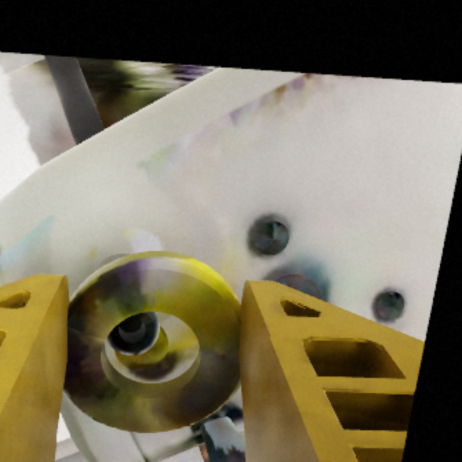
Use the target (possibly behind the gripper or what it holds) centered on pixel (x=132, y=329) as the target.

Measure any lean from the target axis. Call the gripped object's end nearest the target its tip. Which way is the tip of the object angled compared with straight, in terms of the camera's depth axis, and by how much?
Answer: Toward the camera, 6.8°
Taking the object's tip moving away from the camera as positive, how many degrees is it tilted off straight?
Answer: -6.8°
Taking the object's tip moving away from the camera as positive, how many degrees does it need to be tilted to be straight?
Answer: 6.8°
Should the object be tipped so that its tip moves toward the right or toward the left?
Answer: Its tip should move toward the left.
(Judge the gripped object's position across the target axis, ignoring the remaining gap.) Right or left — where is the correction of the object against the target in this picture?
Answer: Left
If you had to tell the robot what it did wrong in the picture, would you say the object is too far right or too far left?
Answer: I'd say it's too far right.
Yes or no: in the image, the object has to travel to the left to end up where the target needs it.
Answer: Yes
